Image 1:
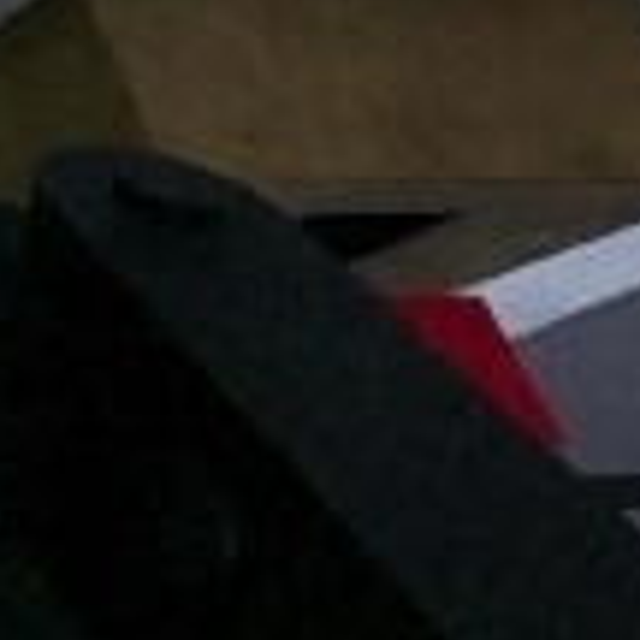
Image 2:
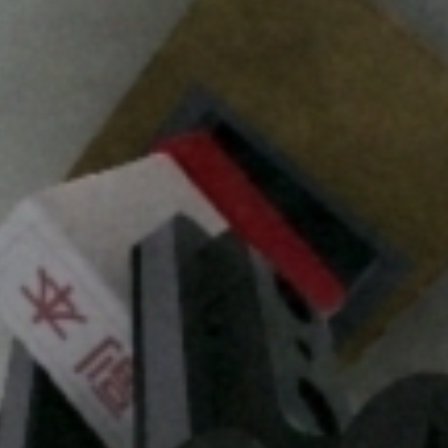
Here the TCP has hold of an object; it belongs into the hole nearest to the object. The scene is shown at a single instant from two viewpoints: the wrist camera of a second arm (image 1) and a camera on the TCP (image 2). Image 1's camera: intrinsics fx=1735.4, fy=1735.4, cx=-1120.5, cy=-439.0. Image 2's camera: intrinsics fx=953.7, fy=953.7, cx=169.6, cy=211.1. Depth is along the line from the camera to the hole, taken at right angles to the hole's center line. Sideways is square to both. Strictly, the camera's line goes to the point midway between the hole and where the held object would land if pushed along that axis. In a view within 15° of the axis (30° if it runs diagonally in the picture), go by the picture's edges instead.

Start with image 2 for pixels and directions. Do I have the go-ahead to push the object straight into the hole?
No. Twist the object 8° counterclockwise, as seen from its back end. Then guide it straight in.

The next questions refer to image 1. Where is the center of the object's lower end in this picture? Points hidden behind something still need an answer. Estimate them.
(334, 329)

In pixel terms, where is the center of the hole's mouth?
(299, 253)

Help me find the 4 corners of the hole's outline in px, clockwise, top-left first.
(150, 289), (314, 213), (467, 212), (286, 289)

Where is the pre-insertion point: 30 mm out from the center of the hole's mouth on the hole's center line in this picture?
(400, 460)

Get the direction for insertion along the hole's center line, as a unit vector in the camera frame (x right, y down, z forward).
[-0.01, -0.79, 0.61]

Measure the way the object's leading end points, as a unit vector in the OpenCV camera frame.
[-0.02, -0.77, 0.63]

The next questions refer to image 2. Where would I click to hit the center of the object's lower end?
(238, 242)

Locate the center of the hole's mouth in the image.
(256, 228)

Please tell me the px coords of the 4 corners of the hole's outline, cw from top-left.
(208, 107), (385, 258), (303, 347), (136, 200)

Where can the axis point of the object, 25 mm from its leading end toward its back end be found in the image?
(192, 271)

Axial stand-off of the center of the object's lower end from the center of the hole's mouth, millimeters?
11 mm

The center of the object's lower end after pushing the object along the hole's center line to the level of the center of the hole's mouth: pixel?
(254, 229)

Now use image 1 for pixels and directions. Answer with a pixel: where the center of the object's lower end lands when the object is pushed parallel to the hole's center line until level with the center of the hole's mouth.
(297, 253)

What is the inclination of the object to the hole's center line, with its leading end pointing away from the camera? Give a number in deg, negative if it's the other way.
1

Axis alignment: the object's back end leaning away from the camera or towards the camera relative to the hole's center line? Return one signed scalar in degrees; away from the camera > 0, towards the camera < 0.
-1
